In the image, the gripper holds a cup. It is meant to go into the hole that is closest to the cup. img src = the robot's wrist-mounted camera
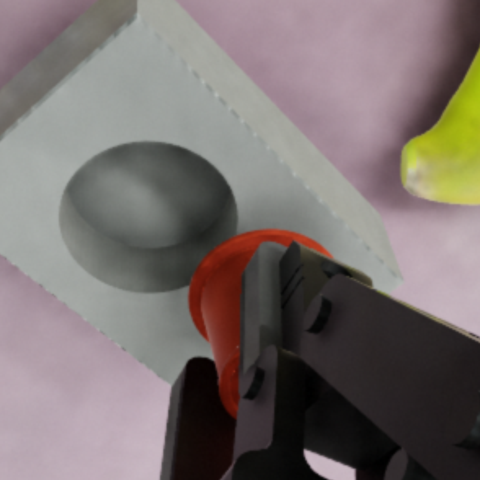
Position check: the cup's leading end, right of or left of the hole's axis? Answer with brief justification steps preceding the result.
Leading end at (266, 294), hole at (149, 220)
Gap along the axis ≈ 7.7 mm
Pushed straight in, it lands at (263, 272)
Its miss has a component of 109.1 px right
Scale that way ≈ 5.02 px/mm
Offset = 109.1 / 5.02 = 21.7 mm
=> right

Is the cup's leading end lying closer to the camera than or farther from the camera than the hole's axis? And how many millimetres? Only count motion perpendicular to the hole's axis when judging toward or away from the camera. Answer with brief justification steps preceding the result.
Leading end at (266, 294), hole at (149, 220)
Gap along the axis ≈ 7.7 mm
Pushed straight in, it lands at (263, 272)
Its miss has a component of 60.6 px farther from the camera
Scale that way ≈ 4.22 px/mm
Offset = 60.6 / 4.22 = 14.4 mm
=> 14.4 mm farther

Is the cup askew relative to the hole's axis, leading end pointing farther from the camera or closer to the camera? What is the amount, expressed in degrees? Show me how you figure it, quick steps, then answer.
If it were straight, the cup would be seen about 36° from end-on
It's seen about 35° from end-on
Its back end leans 36 - 35 = 1° closer to the camera, so its leading end points farther from the camera
=> 1° farther

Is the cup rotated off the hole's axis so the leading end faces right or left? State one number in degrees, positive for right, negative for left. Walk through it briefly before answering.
Leading end at (266, 294)
10 mm back along its center line: (271, 324)
If it were straight, that would be at (271, 324)
The difference has a component of 0.5 px left
At about 5.24 px/mm, that's 0.5 / 5.24 = 0.1 mm
Its back end leans asin(0.1 / 10) = 1° that way, so its leading end points right
=> 1
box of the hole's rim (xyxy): [59, 141, 237, 293]
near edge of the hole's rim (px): (140, 141)
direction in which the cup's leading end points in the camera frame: [-0.12, -0.55, 0.82]
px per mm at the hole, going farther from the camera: 4.4
